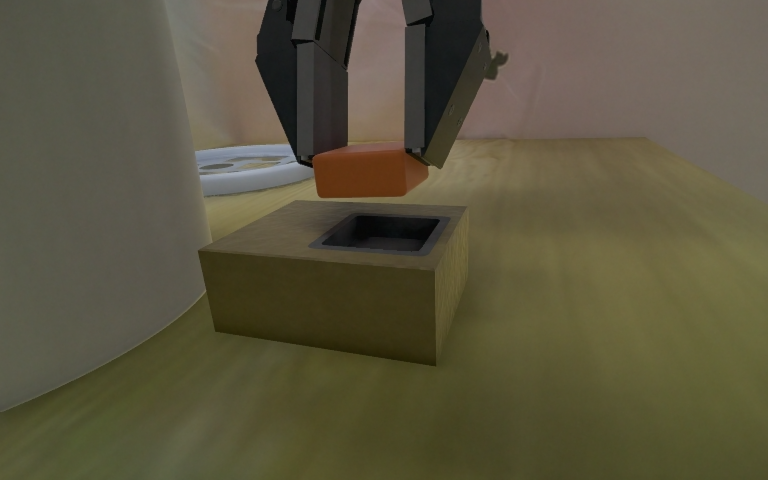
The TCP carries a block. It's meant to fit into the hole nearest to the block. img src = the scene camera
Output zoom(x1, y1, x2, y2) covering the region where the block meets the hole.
zoom(260, 20, 510, 270)
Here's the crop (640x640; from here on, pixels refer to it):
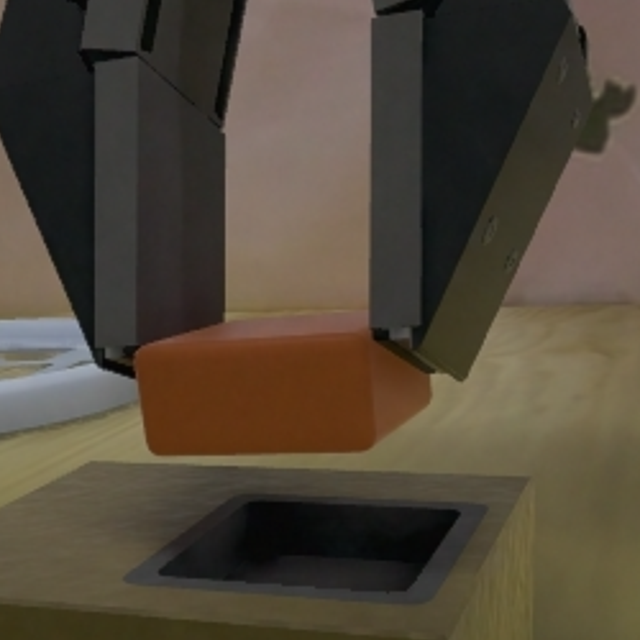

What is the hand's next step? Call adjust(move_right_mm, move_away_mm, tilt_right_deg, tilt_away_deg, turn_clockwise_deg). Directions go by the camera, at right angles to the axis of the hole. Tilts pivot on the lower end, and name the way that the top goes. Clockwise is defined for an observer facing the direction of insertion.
adjust(1.8, -4.6, 2, -3, -1)

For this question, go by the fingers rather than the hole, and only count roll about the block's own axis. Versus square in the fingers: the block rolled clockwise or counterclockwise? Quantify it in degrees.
clockwise, 1°

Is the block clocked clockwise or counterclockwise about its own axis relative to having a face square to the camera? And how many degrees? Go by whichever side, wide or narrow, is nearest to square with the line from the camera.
clockwise, 22°

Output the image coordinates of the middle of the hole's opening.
(317, 540)

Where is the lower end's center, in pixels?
(297, 432)

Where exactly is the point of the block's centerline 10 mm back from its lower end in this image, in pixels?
(289, 358)

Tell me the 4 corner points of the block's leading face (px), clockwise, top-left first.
(143, 460), (239, 415), (435, 407), (372, 455)

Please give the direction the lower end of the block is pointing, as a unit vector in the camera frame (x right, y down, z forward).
[0.10, 0.95, 0.30]

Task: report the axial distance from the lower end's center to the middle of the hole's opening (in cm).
1.40 cm

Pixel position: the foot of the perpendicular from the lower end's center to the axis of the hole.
(311, 440)

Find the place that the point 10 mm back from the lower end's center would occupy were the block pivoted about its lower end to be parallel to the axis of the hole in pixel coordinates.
(293, 359)

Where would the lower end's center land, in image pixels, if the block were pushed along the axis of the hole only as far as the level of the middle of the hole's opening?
(303, 530)
